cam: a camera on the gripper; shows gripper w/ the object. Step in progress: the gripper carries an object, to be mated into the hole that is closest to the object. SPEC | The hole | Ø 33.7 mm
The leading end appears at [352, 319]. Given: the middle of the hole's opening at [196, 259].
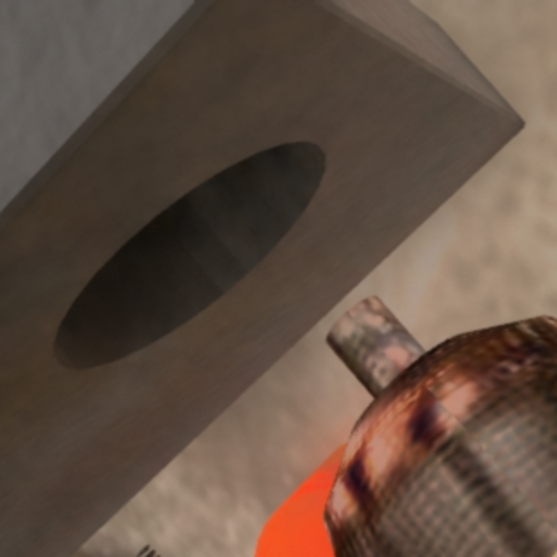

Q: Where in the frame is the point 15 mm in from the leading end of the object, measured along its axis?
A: [449, 432]
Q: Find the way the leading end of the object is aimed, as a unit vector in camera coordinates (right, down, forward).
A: [-0.64, -0.74, 0.20]
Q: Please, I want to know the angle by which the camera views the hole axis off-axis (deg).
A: 73.0
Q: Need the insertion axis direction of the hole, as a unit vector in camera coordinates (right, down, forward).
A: [-0.65, -0.76, 0.09]
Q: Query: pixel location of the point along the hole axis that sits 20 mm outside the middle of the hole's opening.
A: [323, 411]
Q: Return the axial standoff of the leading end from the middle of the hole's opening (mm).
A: 15
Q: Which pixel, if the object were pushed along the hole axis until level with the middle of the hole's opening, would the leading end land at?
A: [257, 208]
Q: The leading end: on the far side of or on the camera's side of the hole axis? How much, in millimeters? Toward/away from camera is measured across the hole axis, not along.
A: 0 mm
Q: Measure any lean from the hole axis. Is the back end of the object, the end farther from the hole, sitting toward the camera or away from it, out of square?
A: Toward the camera
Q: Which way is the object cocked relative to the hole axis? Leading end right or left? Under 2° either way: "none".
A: none
